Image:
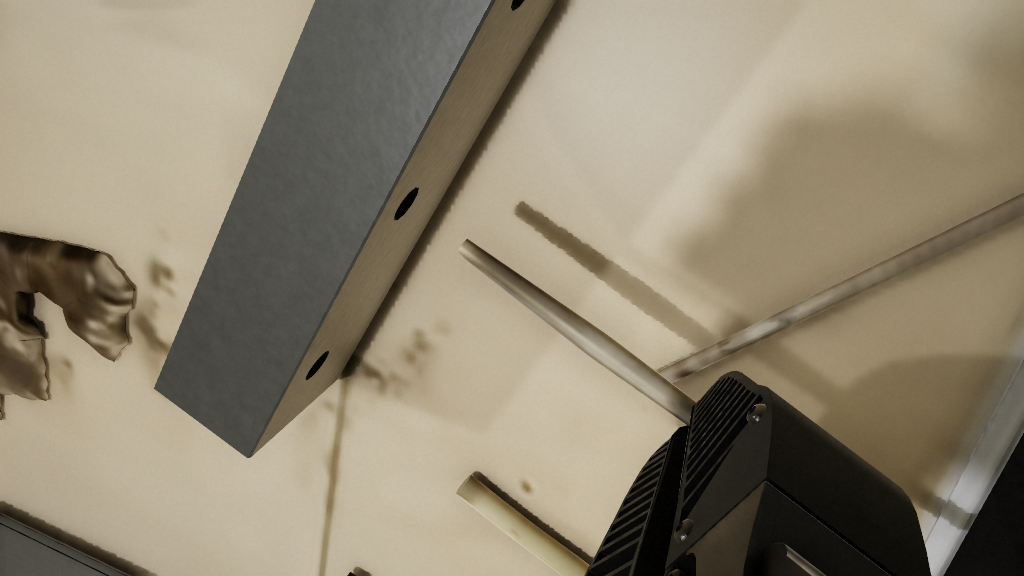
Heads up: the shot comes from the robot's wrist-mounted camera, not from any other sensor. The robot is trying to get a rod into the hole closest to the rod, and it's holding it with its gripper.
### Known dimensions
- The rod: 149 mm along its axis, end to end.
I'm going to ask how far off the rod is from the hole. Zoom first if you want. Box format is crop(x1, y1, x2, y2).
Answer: crop(370, 120, 590, 340)
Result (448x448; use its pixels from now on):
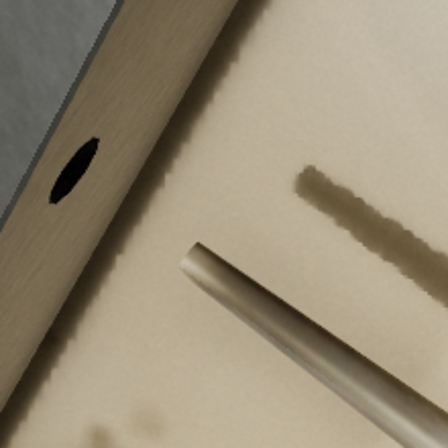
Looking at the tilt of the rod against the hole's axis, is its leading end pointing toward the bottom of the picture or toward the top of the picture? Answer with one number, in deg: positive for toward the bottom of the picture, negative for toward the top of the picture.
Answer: -0.7
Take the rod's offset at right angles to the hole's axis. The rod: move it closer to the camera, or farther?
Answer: Closer
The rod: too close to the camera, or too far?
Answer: Too far
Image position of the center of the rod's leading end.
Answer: (188, 256)
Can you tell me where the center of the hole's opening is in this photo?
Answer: (74, 171)
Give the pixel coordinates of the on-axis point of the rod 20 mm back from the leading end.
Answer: (337, 365)
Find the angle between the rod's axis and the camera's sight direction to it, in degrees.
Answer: 81.8 deg
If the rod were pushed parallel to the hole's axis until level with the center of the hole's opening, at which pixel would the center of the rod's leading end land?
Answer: (76, 176)
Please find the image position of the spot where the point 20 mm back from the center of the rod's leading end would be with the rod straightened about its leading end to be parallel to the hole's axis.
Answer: (338, 363)
